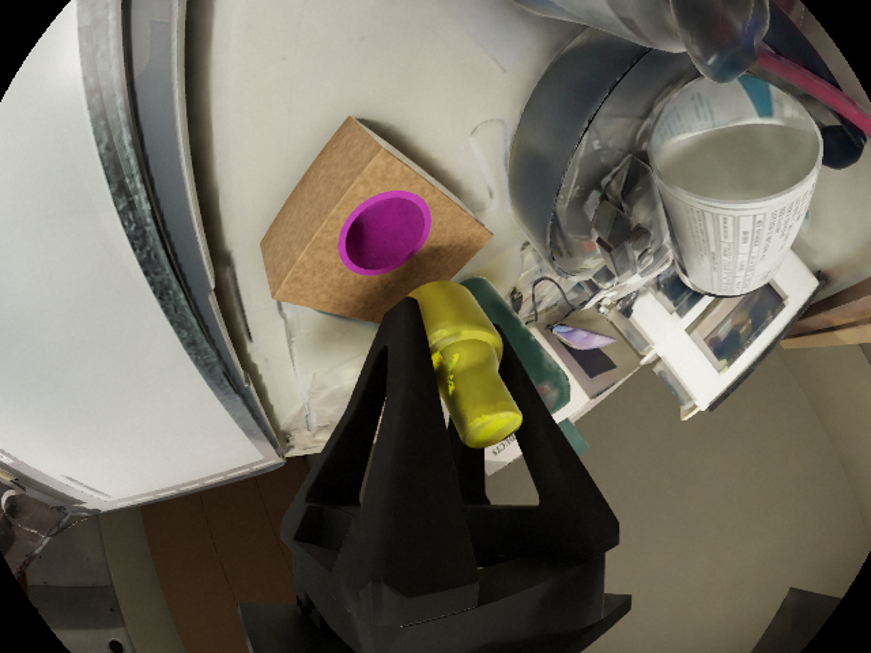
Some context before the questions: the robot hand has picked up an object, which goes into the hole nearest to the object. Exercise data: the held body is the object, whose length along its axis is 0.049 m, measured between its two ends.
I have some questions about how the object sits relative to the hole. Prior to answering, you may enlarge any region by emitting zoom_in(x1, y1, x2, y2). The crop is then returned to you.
zoom_in(260, 120, 690, 550)
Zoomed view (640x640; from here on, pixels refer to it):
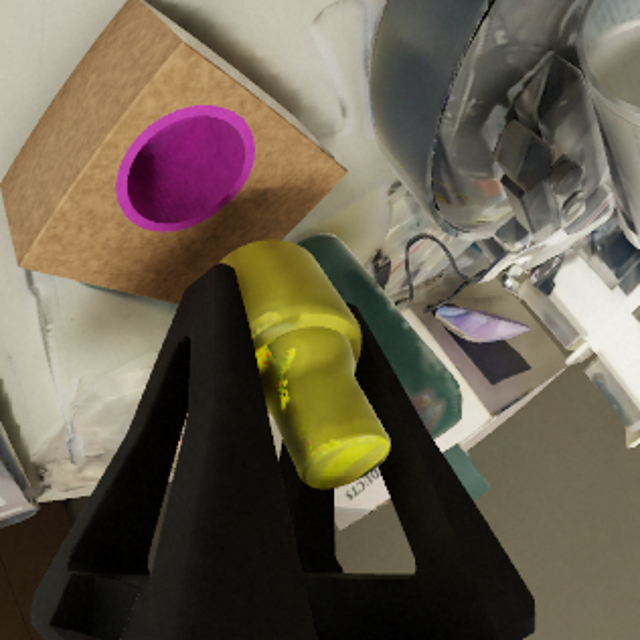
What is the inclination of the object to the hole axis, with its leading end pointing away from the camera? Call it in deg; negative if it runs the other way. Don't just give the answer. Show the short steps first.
If it were straight, the object would be seen about 60° from end-on
It's seen about 39° from end-on
Its tail end leans 60 - 39 = 21° toward the camera, so its leading end points away from the camera
So: 21
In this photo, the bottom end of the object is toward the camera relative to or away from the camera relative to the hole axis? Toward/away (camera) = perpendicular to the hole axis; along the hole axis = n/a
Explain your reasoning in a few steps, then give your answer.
Leading end at (260, 292), hole at (187, 173)
Gap along the axis ≈ 25.8 mm
Pushed straight in, it lands at (212, 220)
Its miss has a component of 52.8 px away from the camera
Scale that way ≈ 2.82 px/mm
Offset = 52.8 / 2.82 = 18.7 mm
So: Away
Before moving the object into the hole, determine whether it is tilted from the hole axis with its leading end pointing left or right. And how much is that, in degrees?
Right, 4 deg
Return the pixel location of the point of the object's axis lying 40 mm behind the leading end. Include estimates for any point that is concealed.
(327, 426)
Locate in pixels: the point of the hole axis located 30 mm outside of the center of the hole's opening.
(248, 264)
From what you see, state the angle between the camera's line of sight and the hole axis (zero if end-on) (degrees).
44 deg
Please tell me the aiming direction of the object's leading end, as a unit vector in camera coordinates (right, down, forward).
[-0.29, -0.59, 0.76]
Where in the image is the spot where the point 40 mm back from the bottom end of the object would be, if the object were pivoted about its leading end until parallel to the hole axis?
(357, 441)
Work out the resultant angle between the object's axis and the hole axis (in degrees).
21 deg
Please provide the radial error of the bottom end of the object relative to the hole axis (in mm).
18.8 mm
